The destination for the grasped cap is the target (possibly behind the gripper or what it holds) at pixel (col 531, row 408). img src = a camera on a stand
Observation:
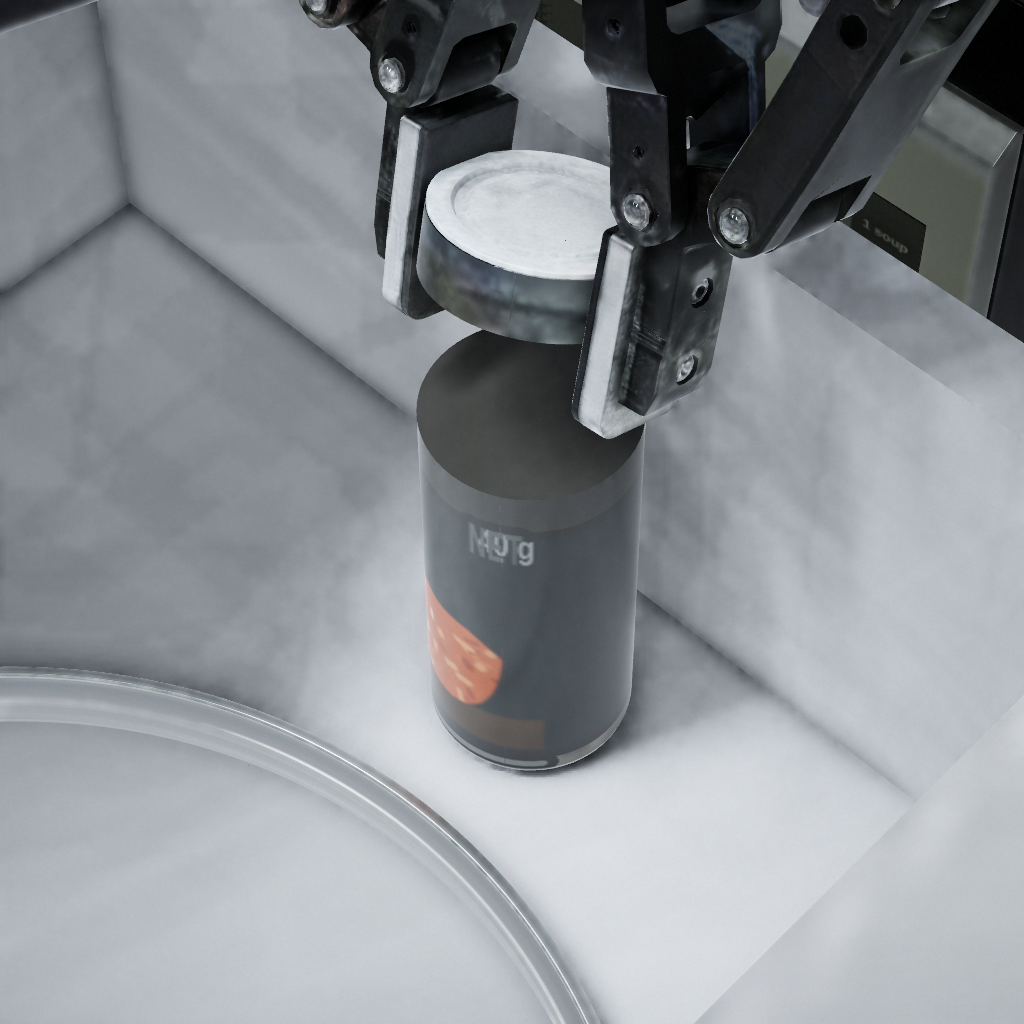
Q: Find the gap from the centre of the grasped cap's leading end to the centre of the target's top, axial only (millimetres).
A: 34.6
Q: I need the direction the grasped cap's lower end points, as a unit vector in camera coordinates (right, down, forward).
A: [-0.13, 0.81, 0.57]
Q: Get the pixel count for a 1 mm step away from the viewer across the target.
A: 4.5
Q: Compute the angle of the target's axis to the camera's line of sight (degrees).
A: 39
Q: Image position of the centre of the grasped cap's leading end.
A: (538, 278)
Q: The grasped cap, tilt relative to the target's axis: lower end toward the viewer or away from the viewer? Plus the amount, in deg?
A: 18 degrees toward
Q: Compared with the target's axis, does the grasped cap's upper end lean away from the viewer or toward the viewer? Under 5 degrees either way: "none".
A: away
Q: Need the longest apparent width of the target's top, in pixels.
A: 228
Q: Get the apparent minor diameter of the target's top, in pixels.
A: 177
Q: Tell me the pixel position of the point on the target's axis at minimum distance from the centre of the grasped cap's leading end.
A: (531, 277)
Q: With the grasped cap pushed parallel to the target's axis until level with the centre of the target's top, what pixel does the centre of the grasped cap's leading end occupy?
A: (537, 409)
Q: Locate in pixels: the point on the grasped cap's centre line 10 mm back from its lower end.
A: (546, 225)
